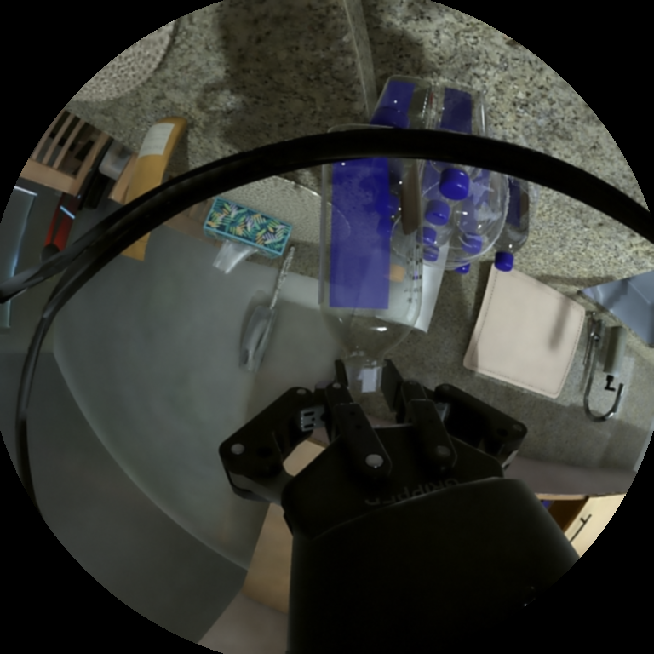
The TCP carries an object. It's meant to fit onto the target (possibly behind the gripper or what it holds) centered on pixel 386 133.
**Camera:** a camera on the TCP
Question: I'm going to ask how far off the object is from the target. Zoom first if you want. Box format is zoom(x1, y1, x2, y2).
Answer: zoom(260, 100, 430, 270)
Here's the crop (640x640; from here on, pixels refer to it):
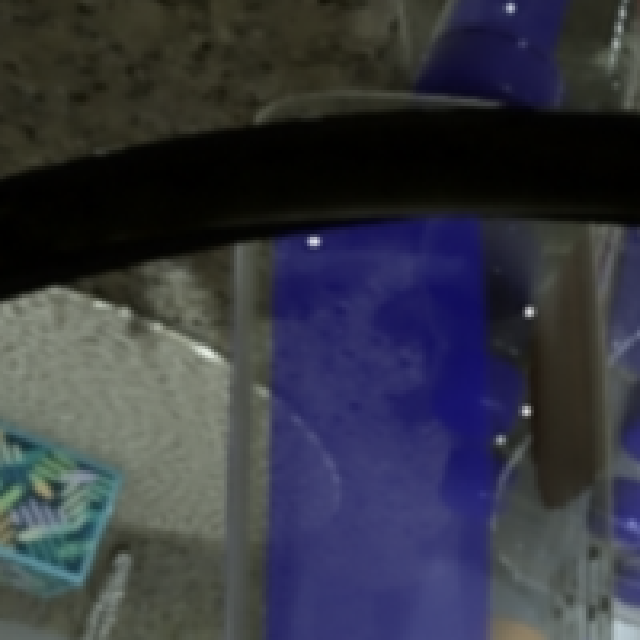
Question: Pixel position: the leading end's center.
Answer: [404, 168]
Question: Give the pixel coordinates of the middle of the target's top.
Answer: [475, 126]
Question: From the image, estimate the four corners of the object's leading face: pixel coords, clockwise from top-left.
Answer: [265, 84], [567, 108], [508, 241], [275, 227]
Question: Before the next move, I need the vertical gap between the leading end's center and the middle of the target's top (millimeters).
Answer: 20
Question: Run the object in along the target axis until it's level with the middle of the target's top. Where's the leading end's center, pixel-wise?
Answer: [426, 110]
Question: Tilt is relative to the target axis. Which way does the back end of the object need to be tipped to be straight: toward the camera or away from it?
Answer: The back end needs to be tipped toward the camera.
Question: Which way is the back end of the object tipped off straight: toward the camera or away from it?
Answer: The back end is tipped away from the camera.
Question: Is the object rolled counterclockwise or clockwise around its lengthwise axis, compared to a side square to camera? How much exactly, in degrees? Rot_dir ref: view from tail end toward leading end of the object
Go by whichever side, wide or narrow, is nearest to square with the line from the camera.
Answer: 6.7 degrees clockwise
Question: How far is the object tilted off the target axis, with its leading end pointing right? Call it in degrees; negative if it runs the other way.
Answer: -16.7
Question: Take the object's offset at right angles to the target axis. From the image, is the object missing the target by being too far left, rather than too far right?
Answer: Yes
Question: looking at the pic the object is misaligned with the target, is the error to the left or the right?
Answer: to the left
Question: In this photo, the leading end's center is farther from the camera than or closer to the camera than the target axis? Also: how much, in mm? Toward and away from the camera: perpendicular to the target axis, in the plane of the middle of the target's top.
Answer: 0 mm
